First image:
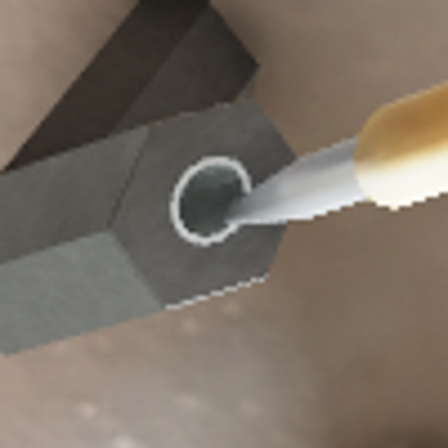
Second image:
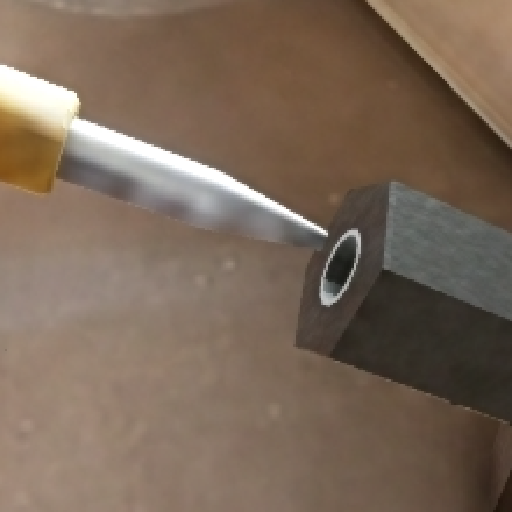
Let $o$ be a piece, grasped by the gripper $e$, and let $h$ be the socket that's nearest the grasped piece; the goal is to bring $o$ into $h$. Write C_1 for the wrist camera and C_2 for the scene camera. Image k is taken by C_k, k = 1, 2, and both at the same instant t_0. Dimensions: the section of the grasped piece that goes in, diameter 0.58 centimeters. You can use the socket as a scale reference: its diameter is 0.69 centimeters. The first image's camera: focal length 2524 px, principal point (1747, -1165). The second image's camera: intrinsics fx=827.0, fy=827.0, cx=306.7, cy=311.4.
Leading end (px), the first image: (232, 214)
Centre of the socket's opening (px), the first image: (211, 200)
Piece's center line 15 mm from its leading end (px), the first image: (326, 179)
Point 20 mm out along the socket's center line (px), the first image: (324, 164)
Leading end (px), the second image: (323, 241)
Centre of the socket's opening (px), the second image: (339, 267)
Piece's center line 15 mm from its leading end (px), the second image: (177, 188)
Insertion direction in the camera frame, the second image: [0.88, 0.33, 0.34]
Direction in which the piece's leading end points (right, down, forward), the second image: [0.91, 0.31, 0.27]
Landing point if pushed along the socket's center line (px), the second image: (343, 249)
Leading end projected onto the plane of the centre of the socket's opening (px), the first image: (219, 217)
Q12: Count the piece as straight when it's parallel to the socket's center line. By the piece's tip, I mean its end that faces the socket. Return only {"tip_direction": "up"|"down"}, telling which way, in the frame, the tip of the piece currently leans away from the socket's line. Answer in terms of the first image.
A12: {"tip_direction": "down"}
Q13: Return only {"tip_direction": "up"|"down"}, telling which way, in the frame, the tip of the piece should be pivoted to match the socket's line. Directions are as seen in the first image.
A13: {"tip_direction": "up"}
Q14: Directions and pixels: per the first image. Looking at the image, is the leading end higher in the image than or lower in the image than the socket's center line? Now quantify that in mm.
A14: 1.9 mm lower
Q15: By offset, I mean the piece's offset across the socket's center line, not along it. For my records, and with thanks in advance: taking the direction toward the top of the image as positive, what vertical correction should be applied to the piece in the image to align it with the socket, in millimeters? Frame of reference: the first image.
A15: +1.9 mm
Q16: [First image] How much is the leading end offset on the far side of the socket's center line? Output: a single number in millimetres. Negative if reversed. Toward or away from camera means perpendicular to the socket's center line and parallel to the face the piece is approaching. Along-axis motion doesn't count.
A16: 0.6
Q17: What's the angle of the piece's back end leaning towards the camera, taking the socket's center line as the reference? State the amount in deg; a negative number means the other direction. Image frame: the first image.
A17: -4
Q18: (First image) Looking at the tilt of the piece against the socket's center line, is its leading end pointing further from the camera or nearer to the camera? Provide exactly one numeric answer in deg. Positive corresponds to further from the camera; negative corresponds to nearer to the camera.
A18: -4
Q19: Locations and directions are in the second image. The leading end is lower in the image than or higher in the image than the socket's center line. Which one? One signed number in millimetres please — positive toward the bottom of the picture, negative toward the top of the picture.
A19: -1.8
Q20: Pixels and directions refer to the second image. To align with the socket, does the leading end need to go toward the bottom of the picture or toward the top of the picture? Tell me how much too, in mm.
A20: 1.8 mm down
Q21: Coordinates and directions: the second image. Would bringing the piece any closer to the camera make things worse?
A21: No
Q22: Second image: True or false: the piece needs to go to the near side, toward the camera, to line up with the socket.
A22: True
